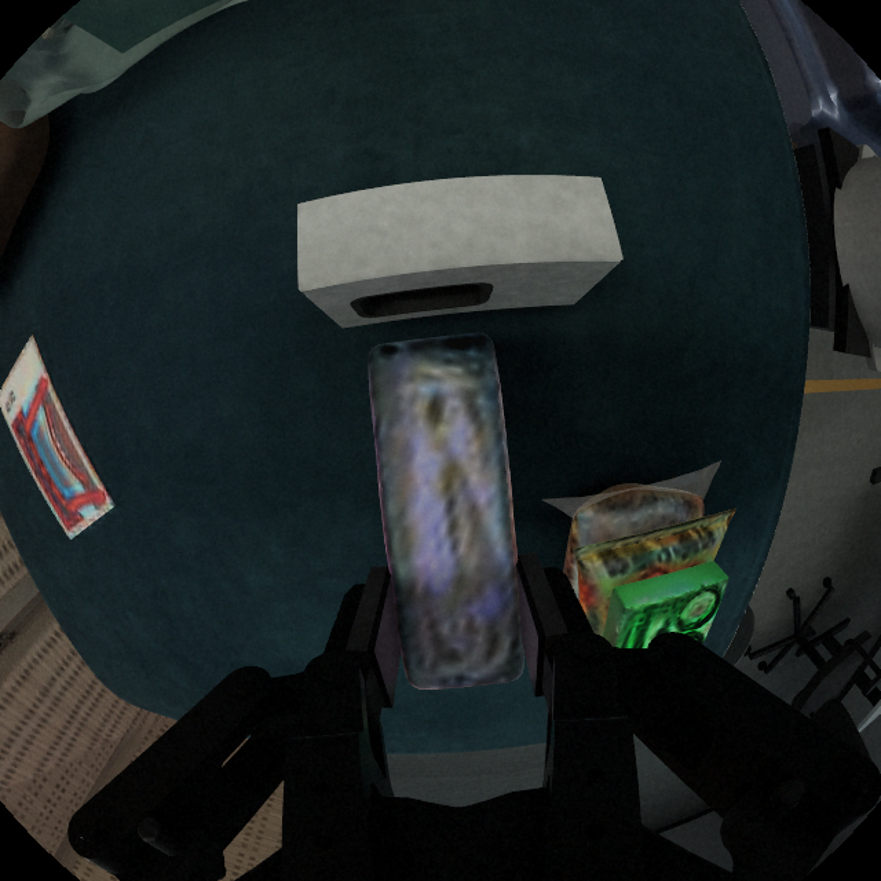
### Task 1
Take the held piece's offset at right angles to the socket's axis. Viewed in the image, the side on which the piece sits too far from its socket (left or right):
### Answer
Right
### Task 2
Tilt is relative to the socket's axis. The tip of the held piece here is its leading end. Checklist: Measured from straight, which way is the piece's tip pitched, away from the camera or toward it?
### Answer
The tip is pitched 10.9° away from the camera.
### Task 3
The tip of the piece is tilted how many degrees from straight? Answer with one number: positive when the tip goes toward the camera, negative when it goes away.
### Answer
-10.9°
